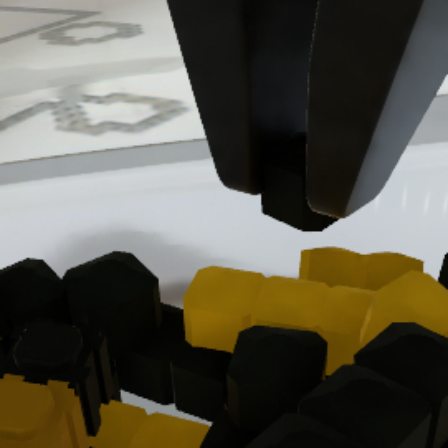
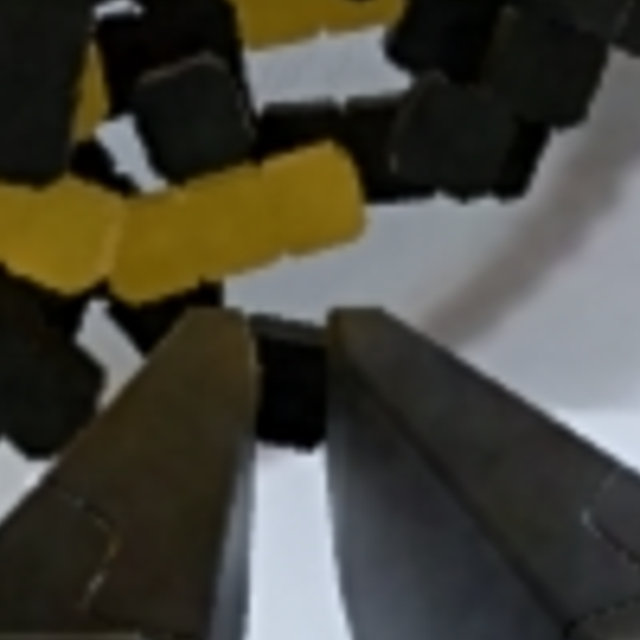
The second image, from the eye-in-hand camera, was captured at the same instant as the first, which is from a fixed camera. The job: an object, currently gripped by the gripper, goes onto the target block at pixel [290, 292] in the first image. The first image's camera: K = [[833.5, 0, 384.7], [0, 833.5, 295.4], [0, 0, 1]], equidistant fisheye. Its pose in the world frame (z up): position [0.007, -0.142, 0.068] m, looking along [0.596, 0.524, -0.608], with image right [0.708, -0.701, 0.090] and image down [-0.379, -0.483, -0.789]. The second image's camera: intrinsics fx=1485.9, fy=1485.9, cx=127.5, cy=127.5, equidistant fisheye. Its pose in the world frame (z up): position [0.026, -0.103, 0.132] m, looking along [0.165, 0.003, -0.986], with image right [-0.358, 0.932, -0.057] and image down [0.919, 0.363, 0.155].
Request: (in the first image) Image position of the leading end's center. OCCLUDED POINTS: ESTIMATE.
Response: (308, 206)
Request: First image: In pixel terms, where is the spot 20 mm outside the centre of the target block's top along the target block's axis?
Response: (297, 108)
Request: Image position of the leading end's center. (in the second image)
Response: (278, 369)
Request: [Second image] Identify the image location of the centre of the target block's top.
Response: (233, 232)
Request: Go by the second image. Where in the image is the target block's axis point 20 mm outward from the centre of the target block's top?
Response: (237, 300)
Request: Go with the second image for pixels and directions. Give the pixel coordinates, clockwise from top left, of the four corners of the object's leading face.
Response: (237, 307), (343, 328), (317, 428), (214, 409)
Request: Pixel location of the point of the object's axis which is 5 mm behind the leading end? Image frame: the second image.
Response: (284, 389)
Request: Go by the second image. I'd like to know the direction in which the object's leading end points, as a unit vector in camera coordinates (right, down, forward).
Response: [0.01, -0.14, 0.99]
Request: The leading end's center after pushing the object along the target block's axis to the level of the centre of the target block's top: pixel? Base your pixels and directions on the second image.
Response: (276, 355)
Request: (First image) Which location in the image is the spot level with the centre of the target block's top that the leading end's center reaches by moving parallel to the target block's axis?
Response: (307, 233)
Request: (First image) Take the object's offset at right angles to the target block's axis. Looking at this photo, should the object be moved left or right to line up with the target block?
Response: It should be moved left.
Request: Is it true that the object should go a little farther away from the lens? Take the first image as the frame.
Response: No
